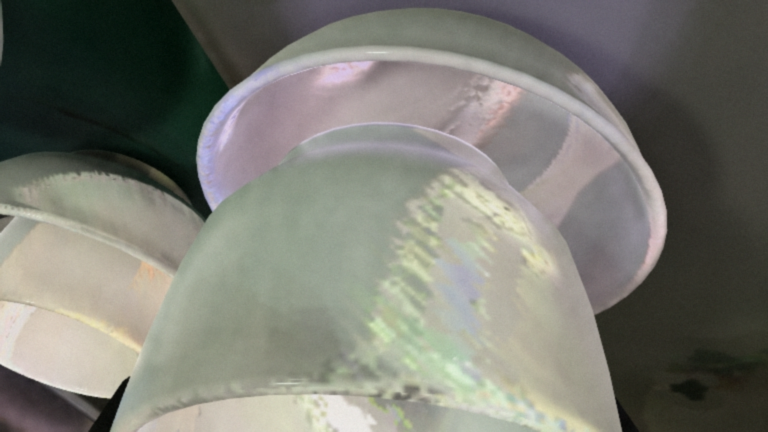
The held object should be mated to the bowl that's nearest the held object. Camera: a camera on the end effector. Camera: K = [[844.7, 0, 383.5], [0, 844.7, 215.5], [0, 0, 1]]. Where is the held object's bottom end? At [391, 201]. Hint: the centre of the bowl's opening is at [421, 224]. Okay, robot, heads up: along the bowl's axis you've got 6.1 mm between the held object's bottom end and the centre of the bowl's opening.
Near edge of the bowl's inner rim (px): [460, 71]
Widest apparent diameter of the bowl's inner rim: 449 px
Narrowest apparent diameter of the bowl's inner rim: 256 px
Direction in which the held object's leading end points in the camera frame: [0.07, -0.82, 0.57]
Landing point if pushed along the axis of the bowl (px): [397, 173]
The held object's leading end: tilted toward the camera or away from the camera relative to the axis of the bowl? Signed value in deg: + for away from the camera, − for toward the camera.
1
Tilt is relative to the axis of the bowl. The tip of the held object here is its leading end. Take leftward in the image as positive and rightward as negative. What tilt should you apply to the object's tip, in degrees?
-7°
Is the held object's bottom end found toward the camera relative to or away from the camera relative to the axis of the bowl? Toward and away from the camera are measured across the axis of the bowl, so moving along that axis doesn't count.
Toward
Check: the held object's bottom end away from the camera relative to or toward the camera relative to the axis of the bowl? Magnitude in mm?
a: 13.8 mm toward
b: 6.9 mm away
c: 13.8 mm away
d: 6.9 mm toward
a
